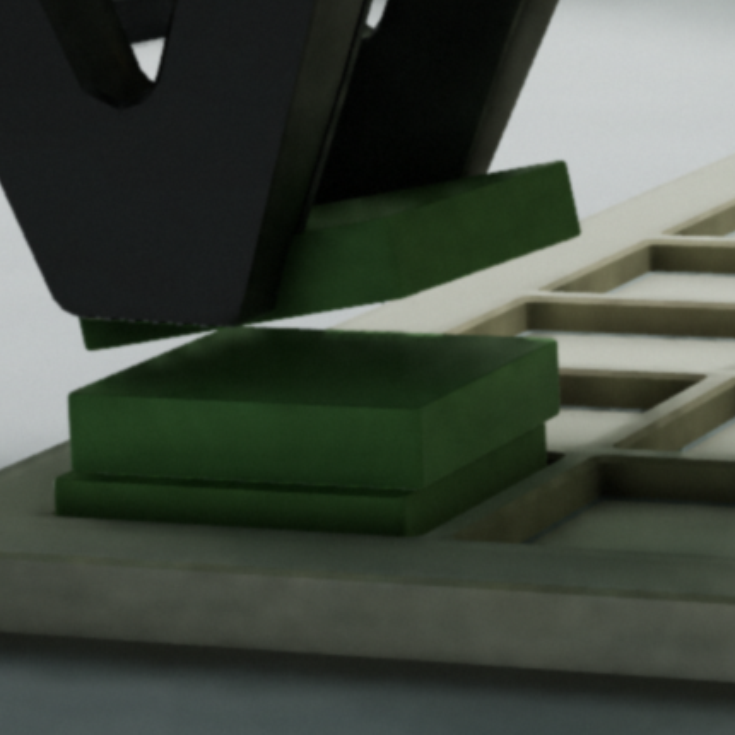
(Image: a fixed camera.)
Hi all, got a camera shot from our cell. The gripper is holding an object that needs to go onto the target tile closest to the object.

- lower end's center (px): [337, 293]
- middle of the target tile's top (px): [317, 364]
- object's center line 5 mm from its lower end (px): [321, 220]
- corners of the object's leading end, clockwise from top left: [82, 353], [279, 288], [585, 235], [402, 299]
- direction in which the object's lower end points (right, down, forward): [0.21, 0.97, 0.09]
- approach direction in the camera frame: [0.04, 0.98, 0.19]
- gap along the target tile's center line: 4 mm
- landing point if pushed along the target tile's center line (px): [339, 356]
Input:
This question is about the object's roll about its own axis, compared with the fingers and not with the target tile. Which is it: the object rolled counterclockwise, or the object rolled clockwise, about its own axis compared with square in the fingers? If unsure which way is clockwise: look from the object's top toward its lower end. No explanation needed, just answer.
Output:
clockwise
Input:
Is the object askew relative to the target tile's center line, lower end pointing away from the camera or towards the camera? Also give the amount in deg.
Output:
6 degrees towards
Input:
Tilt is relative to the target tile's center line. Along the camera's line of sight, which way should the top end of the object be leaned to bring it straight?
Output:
Toward the camera
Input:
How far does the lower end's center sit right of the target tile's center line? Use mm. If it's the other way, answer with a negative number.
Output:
2
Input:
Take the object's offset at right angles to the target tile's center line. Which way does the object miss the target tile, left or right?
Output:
right
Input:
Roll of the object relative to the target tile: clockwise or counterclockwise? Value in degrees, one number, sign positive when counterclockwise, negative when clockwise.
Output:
-7
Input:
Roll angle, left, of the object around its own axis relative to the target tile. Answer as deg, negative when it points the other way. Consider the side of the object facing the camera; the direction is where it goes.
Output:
7
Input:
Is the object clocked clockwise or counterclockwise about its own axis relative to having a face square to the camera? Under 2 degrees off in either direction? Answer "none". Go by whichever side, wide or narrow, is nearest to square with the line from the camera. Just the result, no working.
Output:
clockwise
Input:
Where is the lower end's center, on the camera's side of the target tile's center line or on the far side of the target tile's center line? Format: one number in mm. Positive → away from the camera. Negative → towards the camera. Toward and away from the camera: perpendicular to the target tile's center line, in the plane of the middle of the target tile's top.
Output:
2
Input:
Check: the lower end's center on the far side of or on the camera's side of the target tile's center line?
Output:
far side
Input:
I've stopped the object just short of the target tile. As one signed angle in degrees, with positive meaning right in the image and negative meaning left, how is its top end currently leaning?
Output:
-10°
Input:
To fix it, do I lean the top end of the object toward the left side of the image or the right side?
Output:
Right side
